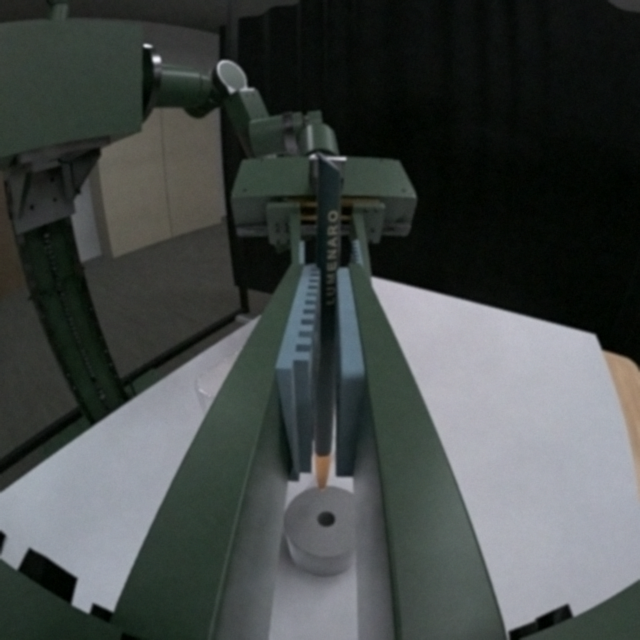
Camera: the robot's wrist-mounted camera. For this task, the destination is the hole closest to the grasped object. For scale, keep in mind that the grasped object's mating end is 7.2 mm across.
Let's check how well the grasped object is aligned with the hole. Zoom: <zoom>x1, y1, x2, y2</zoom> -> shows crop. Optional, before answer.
<zoom>270, 440, 370, 540</zoom>
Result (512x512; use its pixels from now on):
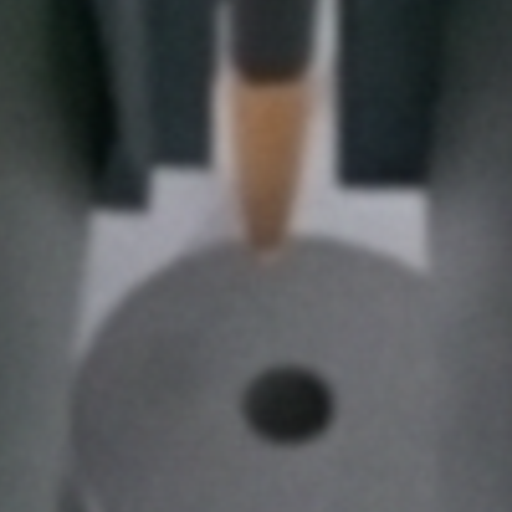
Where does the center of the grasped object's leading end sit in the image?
(265, 261)
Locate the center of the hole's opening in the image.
(288, 405)
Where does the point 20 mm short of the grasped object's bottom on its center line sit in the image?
(268, 173)
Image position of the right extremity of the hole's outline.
(335, 405)
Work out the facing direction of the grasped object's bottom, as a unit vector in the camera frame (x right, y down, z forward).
[-0.01, 0.82, 0.57]
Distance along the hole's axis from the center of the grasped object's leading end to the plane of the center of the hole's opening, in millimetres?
19.2 mm
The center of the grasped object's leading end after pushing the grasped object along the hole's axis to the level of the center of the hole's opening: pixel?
(264, 344)
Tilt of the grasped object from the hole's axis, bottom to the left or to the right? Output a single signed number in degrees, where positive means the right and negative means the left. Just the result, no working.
-1
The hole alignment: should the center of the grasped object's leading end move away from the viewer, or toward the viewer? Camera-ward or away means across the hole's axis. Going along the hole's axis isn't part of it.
Toward
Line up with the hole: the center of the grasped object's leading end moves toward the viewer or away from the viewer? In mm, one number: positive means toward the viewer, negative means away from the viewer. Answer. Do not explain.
7.8
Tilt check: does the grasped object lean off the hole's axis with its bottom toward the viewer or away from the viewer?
Away
